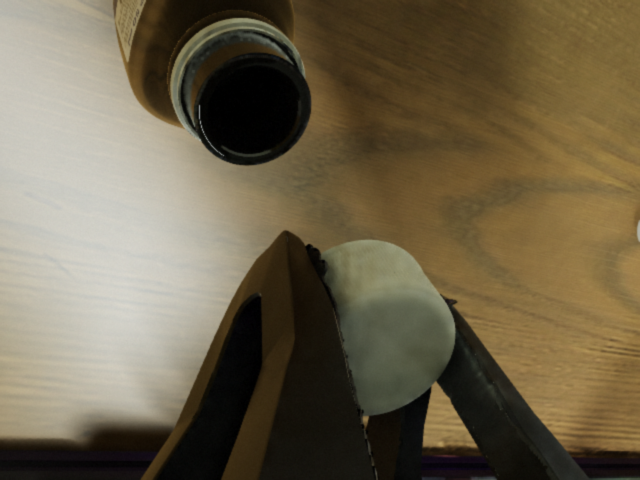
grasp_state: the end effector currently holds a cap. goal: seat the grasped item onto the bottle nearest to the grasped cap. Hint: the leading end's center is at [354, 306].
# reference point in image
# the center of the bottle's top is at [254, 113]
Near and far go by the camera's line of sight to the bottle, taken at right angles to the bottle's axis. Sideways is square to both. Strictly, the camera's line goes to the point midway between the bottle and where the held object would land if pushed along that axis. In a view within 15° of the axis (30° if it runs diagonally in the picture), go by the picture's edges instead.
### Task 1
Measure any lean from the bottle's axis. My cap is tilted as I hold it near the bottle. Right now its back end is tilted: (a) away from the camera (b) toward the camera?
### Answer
b
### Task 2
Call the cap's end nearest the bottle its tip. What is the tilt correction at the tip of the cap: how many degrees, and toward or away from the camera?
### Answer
8° toward the camera
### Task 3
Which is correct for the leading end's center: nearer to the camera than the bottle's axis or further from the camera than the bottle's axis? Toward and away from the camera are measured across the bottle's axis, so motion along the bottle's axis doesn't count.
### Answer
further
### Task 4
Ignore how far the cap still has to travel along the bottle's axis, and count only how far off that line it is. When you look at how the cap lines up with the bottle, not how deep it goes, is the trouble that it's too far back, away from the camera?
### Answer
Yes
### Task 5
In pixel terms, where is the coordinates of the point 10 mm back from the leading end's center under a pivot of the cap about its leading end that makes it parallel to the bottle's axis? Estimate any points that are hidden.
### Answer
[374, 341]
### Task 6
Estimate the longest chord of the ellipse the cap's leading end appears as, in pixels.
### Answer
152 px
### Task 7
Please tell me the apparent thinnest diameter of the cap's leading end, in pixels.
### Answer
119 px
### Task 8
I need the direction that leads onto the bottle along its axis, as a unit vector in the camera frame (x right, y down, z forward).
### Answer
[-0.32, -0.56, 0.76]
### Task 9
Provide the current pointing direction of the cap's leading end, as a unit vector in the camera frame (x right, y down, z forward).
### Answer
[-0.27, -0.47, 0.84]
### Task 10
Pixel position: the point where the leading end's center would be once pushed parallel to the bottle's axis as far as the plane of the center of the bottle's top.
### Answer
[306, 220]
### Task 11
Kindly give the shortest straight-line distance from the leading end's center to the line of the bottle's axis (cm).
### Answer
3.04 cm
